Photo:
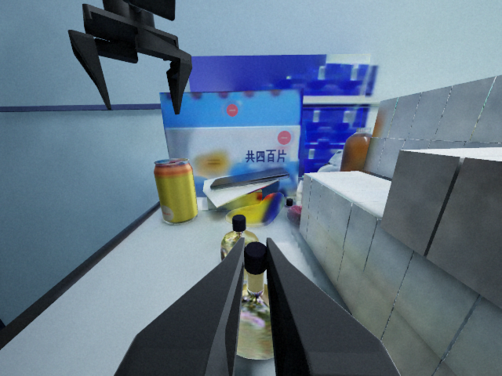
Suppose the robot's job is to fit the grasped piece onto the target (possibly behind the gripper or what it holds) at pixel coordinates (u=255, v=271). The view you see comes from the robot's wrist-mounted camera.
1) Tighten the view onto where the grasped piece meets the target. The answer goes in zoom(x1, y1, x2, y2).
zoom(210, 220, 310, 320)
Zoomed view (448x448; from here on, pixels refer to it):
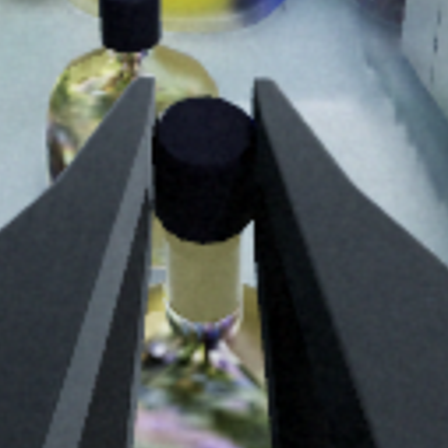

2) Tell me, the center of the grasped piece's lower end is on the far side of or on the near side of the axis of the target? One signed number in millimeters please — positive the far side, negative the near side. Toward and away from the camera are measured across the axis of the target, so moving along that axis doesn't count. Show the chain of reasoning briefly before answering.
Lower end at (204, 201), target at (203, 230)
Gap along the axis ≈ 5.8 mm
Pushed straight on, it lands at (204, 233)
Its miss has a component of 3.0 px to the near side
Scale that way ≈ 5.31 px/mm
Offset = 3.0 / 5.31 = 0.6 mm
Final answer: -0.6

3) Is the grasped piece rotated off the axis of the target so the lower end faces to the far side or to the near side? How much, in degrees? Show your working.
If it were straight, the grasped piece would be seen about 47° from end-on
It's seen about 42° from end-on
Its top leans 47 - 42 = 5° to the near side, so its lower end points to the far side
Final answer: Far side, 5 degrees

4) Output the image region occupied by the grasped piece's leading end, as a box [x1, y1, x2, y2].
[152, 161, 256, 247]

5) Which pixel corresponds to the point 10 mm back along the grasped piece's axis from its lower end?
(204, 150)

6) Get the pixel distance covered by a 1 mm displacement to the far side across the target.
5.3

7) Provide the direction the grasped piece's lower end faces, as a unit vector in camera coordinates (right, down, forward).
[0.01, 0.91, 0.40]

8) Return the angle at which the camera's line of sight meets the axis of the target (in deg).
45 degrees

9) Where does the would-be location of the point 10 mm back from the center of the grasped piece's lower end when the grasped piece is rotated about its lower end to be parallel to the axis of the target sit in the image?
(203, 145)

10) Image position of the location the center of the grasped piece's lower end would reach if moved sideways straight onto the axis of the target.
(202, 199)

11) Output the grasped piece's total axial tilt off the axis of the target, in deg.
5 degrees
